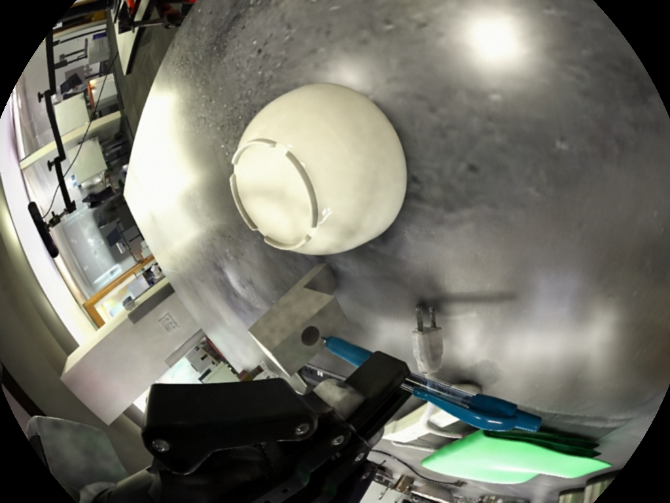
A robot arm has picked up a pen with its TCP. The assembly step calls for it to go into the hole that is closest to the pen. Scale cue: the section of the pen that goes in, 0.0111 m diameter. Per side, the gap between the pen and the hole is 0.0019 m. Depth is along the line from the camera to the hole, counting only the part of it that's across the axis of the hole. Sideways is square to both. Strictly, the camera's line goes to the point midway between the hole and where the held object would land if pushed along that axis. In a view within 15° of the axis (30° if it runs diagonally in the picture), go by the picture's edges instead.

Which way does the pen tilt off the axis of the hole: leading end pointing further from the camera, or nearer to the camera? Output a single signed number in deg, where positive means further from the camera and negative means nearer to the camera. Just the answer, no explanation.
4

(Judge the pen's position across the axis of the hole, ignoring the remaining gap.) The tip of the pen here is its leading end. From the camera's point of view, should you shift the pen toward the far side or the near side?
The near side

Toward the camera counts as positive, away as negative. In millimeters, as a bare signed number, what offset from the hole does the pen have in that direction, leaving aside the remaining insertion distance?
-5.5
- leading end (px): [321, 337]
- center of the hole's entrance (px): [310, 336]
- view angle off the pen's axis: 35 deg
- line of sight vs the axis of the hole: 37 deg
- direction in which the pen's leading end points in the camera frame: [-0.55, 0.01, 0.84]
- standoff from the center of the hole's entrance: 5.2 mm
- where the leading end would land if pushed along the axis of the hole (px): [317, 335]
